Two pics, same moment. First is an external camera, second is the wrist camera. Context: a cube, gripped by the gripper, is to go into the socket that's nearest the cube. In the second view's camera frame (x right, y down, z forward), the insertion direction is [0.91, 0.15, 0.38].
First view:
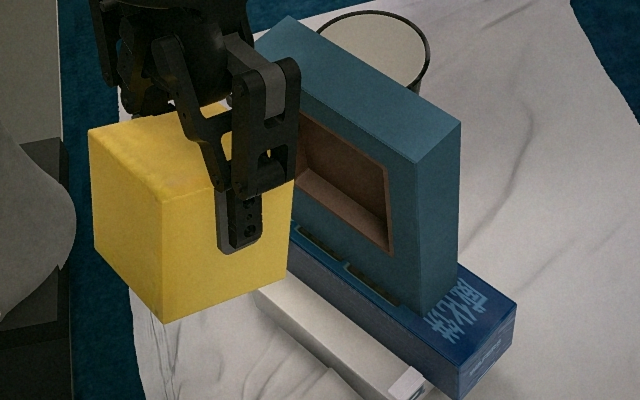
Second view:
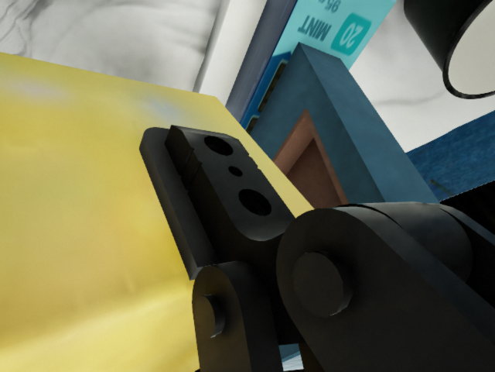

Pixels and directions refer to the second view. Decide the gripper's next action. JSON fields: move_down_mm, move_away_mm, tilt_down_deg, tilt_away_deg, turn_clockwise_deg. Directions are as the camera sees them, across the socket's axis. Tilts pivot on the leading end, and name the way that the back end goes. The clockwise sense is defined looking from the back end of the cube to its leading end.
{"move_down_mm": -6.0, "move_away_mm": 24.0, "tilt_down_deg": -12, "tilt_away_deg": 20, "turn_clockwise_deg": 9}
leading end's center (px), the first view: (251,187)
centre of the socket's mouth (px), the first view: (333,175)
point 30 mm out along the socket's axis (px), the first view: (293,211)
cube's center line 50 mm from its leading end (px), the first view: (164,216)
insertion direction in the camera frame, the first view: [0.69, -0.63, 0.36]
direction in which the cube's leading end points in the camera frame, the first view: [0.78, -0.28, 0.55]
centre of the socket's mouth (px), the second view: (285,217)
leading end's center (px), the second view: (224,224)
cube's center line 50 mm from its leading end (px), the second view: (78,249)
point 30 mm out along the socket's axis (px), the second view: (231,210)
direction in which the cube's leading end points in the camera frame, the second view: [0.73, -0.04, 0.68]
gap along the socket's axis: 41 mm
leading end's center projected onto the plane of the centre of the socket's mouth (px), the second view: (311,233)
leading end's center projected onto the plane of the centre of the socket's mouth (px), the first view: (307,138)
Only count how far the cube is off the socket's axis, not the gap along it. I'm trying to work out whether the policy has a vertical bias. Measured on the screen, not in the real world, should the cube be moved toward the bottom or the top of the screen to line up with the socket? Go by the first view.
Bottom
